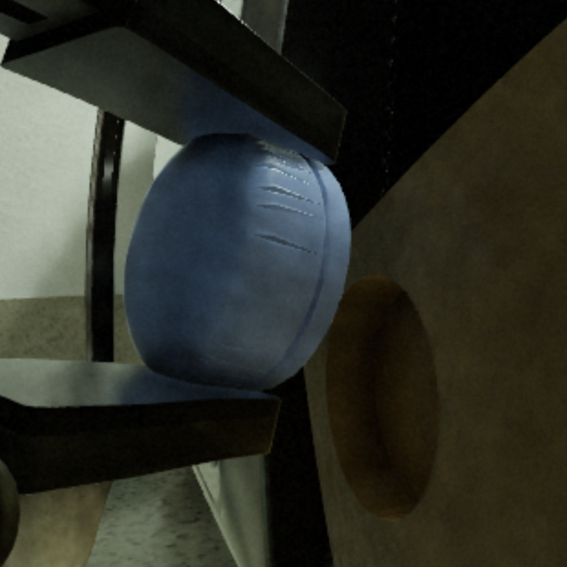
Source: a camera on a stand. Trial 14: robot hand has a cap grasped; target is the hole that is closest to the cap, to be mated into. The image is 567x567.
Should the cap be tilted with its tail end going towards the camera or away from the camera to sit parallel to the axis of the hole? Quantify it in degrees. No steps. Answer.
Away, 22°
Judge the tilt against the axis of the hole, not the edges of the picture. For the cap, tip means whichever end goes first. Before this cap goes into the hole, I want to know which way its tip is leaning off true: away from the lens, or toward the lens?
Away from the lens
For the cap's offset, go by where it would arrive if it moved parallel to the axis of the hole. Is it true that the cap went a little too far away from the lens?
Yes
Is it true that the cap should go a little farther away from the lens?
No
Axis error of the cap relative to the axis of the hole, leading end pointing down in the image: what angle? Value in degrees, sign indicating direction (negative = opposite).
8
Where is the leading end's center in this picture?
(265, 269)
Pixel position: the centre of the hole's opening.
(371, 396)
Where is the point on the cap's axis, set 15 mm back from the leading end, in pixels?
(166, 245)
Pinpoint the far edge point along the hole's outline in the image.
(325, 387)
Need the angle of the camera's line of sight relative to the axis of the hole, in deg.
64°
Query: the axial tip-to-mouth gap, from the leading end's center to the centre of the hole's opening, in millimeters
14.5 mm
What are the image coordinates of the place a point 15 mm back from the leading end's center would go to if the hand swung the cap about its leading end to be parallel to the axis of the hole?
(152, 269)
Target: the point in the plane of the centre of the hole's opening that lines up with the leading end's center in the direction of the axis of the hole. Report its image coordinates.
(363, 272)
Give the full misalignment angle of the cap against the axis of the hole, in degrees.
23°
